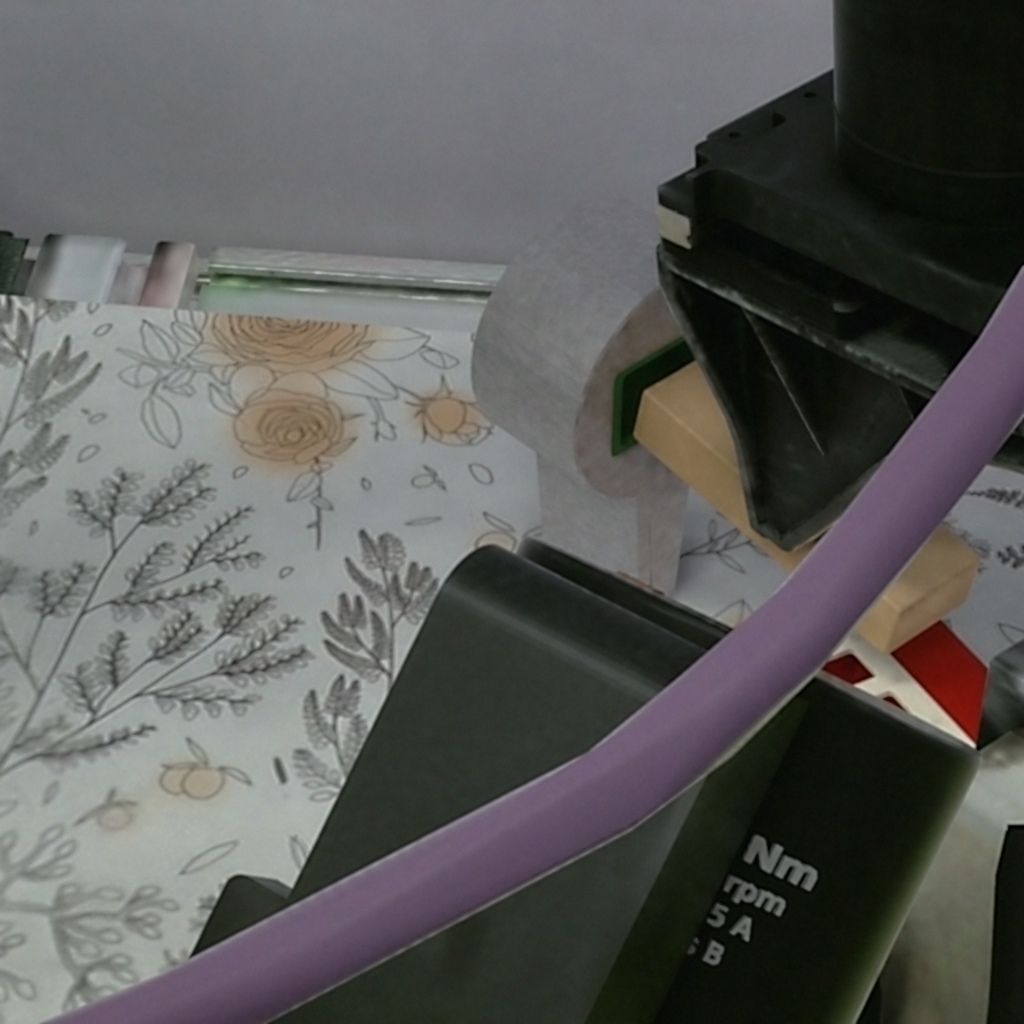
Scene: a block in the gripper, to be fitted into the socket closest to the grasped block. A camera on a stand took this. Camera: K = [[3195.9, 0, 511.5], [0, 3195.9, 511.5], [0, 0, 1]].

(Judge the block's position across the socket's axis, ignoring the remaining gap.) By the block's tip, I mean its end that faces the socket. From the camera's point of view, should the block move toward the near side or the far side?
Toward the far side.
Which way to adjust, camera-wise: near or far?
Far.
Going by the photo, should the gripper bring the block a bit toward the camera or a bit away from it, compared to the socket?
A bit away from the camera, 0.7 mm.
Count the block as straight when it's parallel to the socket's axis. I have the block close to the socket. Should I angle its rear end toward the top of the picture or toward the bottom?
Top
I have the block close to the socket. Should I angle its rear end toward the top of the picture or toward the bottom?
Top
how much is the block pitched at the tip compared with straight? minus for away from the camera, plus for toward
+6°
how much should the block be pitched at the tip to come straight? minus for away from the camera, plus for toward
-6°
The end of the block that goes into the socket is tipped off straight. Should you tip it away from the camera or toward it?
away
